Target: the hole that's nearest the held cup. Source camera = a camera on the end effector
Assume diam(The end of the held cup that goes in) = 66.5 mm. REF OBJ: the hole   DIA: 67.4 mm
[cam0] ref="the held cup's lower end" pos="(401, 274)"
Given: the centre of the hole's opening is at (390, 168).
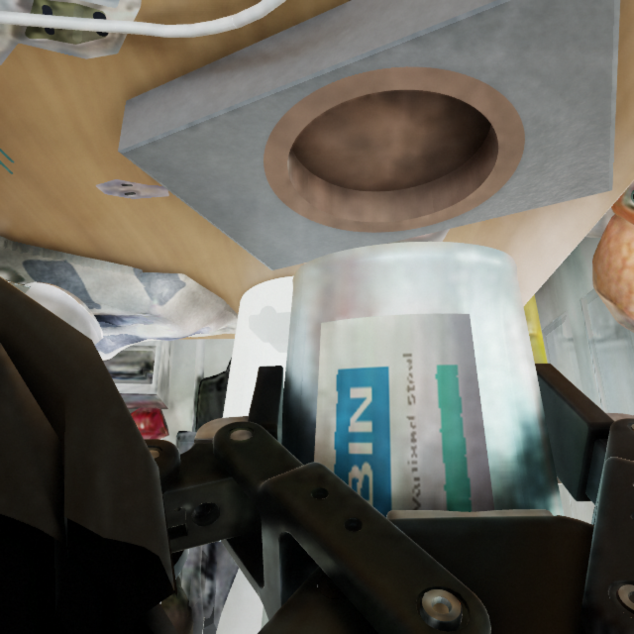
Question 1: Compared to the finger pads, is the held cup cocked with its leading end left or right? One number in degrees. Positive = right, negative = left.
0
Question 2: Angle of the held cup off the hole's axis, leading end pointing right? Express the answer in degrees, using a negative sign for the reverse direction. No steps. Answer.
1
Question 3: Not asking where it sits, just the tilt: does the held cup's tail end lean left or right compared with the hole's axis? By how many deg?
Left, 1°
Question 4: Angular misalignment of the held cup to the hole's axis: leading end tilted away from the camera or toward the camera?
Toward
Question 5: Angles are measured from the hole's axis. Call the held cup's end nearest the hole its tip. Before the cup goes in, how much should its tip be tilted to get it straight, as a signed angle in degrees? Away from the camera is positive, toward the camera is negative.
+11°
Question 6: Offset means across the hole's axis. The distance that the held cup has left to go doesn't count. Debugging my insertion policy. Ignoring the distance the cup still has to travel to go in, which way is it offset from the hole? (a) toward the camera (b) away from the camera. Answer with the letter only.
a
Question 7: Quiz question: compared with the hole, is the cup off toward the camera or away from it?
Toward it
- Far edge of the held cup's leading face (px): (402, 297)
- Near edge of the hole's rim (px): (385, 90)
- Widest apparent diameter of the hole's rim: 211 px
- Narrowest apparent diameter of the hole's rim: 130 px
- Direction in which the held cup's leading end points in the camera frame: [-0.02, -0.98, 0.18]
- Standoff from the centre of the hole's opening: 39.5 mm
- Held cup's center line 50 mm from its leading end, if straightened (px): (413, 445)
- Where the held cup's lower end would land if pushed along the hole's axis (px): (393, 165)
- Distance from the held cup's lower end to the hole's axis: 1.4 mm
